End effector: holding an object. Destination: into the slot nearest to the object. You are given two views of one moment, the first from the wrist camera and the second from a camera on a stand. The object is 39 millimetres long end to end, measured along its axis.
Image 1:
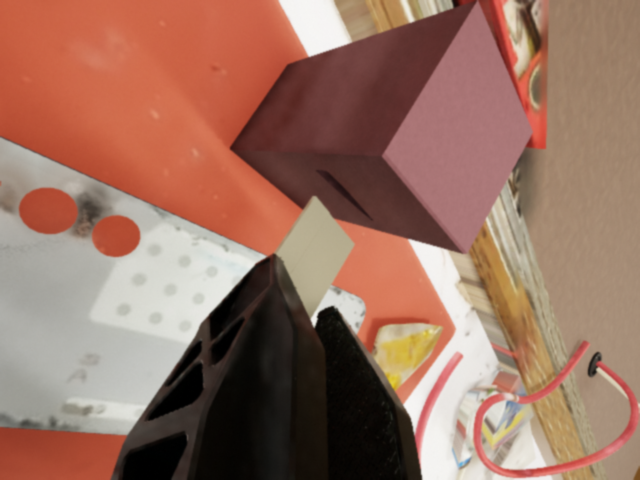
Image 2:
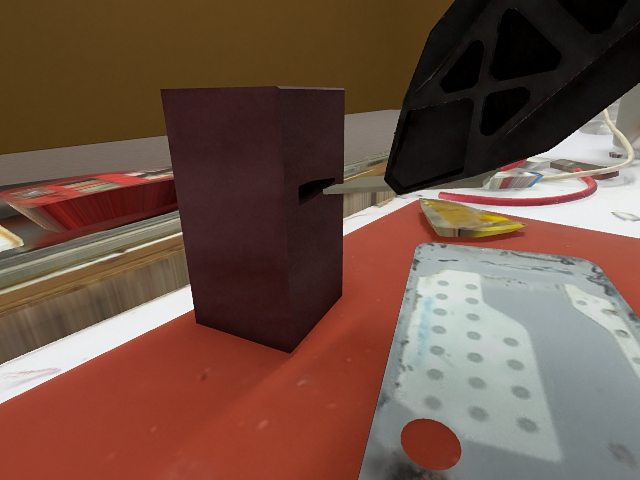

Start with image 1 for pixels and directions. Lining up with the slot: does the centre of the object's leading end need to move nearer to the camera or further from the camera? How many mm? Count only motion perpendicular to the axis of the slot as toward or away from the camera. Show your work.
Image 1: leading end at x=335, y=221, slot at x=348, y=197
Image 2: leading end at x=342, y=184, slot at x=318, y=187
Let g be the gap along the axis, d the offset away from image 1's camera, and s the offset to the right in image 1
s ≈ 0.5 mm
In image 1 it looks 7.0 mm out along the axis: 0.96 g + 0.29 d = 7.0
In image 2 it looks -1.4 mm across the axis (down is positive): 0.62 d - 0.79 s = -1.4
Solving: g = 7.8 mm, d = -1.6 mm
Answer: further, 1.6 mm

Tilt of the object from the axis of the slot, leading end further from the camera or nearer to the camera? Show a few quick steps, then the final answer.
Leading end at x=335, y=221
10 mm back along its center line: x=316, y=252
If it were straight, that would be at x=315, y=253
The difference has a component of 1.0 px nearer to the camera
At about 0.46 px/mm, that's 1.0 / 0.46 = 2.2 mm
Its rear end leans asin(2.2 / 10) = 13° that way, so its leading end points further from the camera
Answer: further
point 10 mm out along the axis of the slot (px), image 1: x=329, y=228
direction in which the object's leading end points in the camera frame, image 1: [0.50, -0.79, 0.36]
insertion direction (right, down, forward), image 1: [0.52, -0.84, 0.15]
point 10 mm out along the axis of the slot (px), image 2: x=350, y=190
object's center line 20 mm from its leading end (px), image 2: x=410, y=180
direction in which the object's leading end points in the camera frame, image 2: [-0.81, -0.04, 0.59]
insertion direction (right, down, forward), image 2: [-0.89, -0.15, 0.42]
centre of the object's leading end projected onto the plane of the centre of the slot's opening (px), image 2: x=317, y=181
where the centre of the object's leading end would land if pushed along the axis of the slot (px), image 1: x=350, y=196

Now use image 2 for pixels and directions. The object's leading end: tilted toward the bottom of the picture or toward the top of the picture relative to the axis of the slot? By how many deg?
down, 7 deg
